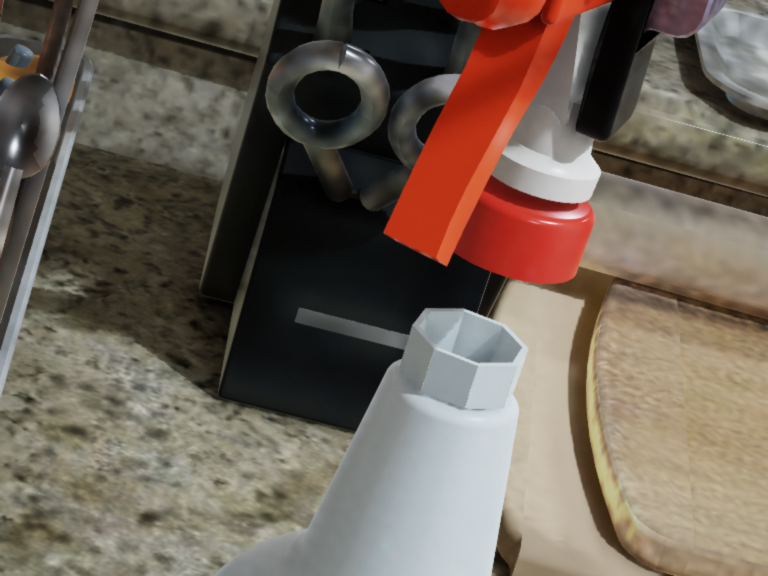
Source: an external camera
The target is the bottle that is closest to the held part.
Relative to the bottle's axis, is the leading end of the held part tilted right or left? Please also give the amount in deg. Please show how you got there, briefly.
Leading end at (505, 248)
50 mm back along its center line: (577, 40)
If it were straight, that would be at (573, 42)
The difference has a component of 3.5 px right
At about 4.7 px/mm, that's 3.5 / 4.7 = 0.7 mm
Its upper end leans asin(0.7 / 50) = 1° that way, so its leading end points left
So: left, 1 deg
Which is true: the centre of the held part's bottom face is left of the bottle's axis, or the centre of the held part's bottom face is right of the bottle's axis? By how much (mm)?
right, 1.3 mm
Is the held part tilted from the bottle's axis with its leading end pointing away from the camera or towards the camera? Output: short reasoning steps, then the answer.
If it were straight, the held part would be seen about 67° from end-on
It's seen about 69° from end-on
Its upper end leans 69 - 67 = 2° away from the camera, so its leading end points towards the camera
So: towards
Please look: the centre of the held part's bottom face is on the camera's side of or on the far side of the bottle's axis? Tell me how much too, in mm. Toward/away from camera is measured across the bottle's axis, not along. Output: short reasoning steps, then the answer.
Leading end at (505, 248), bottle at (470, 336)
Gap along the axis ≈ 25.4 mm
Pushed straight on, it lands at (473, 346)
Its miss has a component of 8.5 px towards the camera
Scale that way ≈ 1.89 px/mm
Offset = 8.5 / 1.89 = 4.5 mm
So: camera's side, 4.5 mm
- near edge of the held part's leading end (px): (497, 274)
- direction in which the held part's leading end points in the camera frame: [-0.29, 0.88, 0.38]
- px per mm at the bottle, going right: 4.4
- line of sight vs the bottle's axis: 65 deg
